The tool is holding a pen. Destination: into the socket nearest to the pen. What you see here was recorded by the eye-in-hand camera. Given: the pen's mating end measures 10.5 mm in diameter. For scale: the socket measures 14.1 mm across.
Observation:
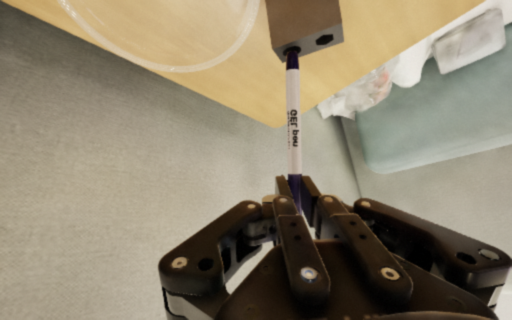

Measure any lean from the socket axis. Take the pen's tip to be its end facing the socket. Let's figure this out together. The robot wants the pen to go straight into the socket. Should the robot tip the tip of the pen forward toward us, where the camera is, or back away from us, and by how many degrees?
Back away from us, 5 degrees.

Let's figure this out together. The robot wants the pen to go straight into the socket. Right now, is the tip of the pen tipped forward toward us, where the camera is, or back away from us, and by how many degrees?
Forward toward us, 5 degrees.

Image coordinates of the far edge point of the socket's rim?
[292, 56]

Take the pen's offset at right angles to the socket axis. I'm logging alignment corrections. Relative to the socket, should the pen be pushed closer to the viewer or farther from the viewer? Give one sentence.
It should be pushed farther from the viewer.

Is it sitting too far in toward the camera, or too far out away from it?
Too far in toward the camera

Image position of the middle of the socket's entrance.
[291, 51]

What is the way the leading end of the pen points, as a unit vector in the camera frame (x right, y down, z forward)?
[-0.02, -1.00, -0.04]

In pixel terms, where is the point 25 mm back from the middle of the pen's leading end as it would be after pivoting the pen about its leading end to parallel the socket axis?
[296, 84]

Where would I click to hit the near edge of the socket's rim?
[291, 46]

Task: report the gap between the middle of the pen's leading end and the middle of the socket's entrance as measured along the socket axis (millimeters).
2.4

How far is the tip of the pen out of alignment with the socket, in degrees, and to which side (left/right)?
7 degrees, right

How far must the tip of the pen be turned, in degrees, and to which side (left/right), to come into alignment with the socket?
7 degrees, left

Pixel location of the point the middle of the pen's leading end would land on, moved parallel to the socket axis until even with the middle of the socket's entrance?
[291, 48]

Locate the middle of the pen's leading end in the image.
[292, 51]

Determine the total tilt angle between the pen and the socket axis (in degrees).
9
